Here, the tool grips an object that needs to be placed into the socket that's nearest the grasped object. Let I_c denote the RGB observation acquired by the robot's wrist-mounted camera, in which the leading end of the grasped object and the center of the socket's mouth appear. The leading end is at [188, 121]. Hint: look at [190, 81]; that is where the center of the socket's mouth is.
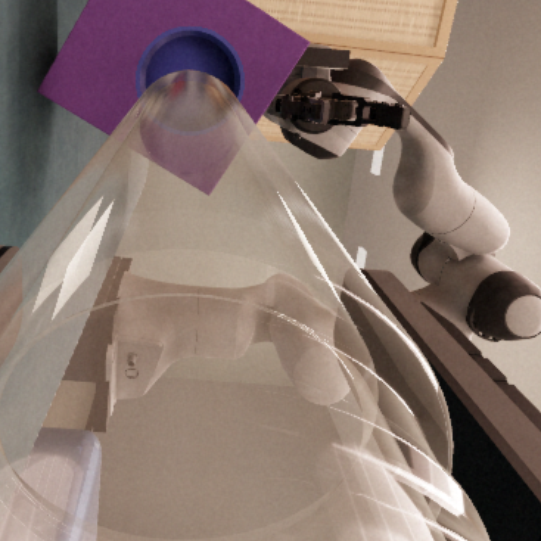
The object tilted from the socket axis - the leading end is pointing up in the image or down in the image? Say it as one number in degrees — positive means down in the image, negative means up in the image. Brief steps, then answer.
Leading end at [188, 121]
50 mm back along its center line: [187, 148]
If it were straight, that would be at [188, 135]
The difference has a component of 13.2 px down in the image
At about 2.01 px/mm, that's 13.2 / 2.01 = 6.6 mm
Its back end leans asin(6.6 / 50) = 8° that way, so its leading end points up in the image
Answer: -8
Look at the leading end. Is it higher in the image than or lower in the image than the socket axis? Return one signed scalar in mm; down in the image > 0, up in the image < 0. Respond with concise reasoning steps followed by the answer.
Leading end at [188, 121], socket at [190, 81]
Gap along the axis ≈ 16.0 mm
Pushed straight in, it lands at [188, 118]
Its miss has a component of 36.6 px down in the image
Scale that way ≈ 1.46 px/mm
Offset = 36.6 / 1.46 = 25.1 mm
Answer: 25.1
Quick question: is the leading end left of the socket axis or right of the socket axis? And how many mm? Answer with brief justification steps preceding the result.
Leading end at [188, 121], socket at [190, 81]
Gap along the axis ≈ 16.0 mm
Pushed straight in, it lands at [188, 118]
Its miss has a component of 1.6 px left
Scale that way ≈ 1.46 px/mm
Offset = 1.6 / 1.46 = 1.1 mm
Answer: Left, 1.1 mm
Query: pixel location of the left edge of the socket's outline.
[139, 81]
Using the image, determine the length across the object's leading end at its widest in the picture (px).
103 px
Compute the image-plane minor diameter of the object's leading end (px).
99 px
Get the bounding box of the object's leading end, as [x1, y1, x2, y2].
[136, 69, 239, 169]
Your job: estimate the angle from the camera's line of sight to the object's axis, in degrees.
15°
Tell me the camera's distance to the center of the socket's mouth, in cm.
22.0 cm
